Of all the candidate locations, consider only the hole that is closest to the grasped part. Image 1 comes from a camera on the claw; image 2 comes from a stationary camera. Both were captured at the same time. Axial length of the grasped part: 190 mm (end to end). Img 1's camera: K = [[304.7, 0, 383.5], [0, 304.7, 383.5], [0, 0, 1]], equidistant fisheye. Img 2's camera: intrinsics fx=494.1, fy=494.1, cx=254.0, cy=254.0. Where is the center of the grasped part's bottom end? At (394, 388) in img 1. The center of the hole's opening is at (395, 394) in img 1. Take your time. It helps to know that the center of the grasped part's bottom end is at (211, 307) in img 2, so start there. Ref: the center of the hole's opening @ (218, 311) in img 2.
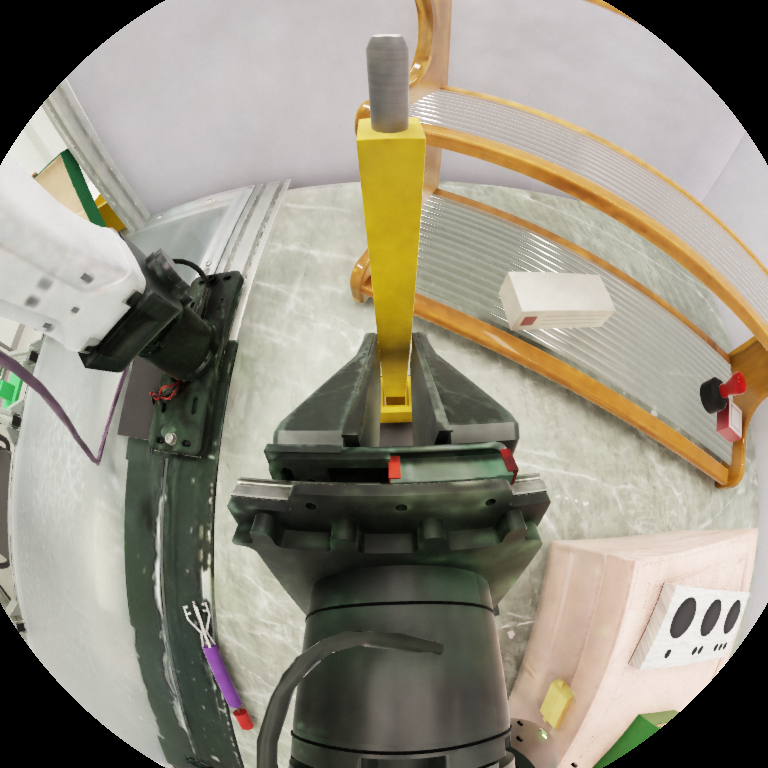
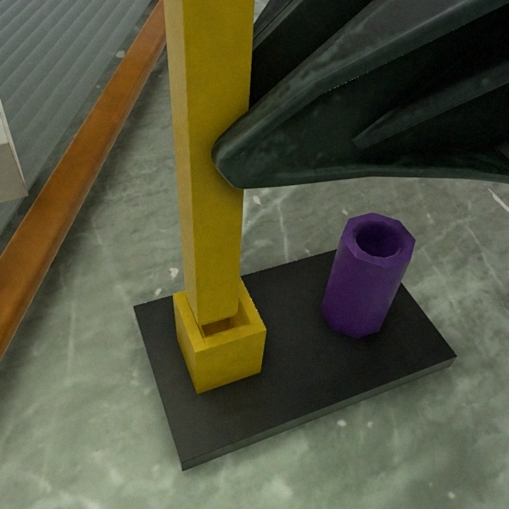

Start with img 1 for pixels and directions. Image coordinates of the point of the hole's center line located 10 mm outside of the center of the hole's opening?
(395, 389)
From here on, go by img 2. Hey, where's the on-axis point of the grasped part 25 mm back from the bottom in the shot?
(210, 259)
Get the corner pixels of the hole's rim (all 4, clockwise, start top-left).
(188, 299), (232, 286), (249, 323), (203, 337)
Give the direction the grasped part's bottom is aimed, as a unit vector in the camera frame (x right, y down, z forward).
[-0.06, 0.67, 0.74]
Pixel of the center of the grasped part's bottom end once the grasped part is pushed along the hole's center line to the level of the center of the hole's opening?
(211, 314)
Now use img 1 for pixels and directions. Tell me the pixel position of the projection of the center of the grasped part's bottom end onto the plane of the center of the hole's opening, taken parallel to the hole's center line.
(394, 390)
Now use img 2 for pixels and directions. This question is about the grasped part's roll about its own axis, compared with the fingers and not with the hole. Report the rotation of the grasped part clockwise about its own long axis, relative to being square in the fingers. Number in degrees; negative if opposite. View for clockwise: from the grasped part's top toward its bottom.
-1
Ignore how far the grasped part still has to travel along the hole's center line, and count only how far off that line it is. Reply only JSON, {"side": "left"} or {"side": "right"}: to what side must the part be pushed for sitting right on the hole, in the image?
{"side": "right"}
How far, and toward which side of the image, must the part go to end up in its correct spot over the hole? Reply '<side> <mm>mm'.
right 2.6mm
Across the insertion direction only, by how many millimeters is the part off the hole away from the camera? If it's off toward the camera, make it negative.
-1.5 mm
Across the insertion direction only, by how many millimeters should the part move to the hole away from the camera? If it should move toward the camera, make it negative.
+1.5 mm
